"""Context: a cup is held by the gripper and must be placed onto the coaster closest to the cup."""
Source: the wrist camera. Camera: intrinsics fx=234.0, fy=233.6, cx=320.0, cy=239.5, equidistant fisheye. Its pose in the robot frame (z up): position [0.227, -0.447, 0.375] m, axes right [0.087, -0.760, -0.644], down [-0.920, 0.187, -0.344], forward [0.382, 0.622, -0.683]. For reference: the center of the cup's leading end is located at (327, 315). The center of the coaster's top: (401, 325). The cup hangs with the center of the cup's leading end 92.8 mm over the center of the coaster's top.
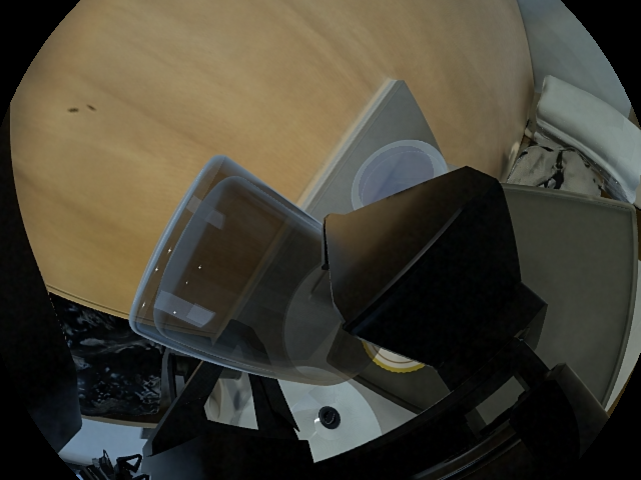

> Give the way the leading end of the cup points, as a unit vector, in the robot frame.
[-0.16, -0.06, -0.98]
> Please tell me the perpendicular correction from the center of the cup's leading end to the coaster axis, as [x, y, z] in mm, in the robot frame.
[-0.8, -4.0, 0.0]
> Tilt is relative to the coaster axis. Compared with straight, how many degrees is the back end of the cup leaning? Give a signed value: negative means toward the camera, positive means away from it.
+4°
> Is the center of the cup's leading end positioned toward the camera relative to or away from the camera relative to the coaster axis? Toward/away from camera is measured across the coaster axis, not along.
Away
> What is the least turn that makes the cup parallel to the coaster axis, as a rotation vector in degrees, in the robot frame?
[3, -9, 0]
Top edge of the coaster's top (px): (406, 278)
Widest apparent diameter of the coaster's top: 95 px
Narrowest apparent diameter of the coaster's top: 86 px
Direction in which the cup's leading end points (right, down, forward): [0.66, 0.48, 0.57]
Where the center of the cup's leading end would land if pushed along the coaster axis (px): (396, 324)
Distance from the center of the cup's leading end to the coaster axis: 4.1 mm
